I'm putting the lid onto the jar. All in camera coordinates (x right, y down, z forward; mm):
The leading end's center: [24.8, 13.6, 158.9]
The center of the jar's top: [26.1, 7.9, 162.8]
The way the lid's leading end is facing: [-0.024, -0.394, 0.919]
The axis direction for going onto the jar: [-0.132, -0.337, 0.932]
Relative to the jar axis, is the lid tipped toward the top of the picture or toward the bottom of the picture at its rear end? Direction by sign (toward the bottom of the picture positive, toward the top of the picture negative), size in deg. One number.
3
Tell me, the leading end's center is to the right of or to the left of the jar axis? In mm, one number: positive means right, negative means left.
-2.0
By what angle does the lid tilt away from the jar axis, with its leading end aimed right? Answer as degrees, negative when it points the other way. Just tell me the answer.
6
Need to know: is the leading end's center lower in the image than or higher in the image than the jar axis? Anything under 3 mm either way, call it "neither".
Lower
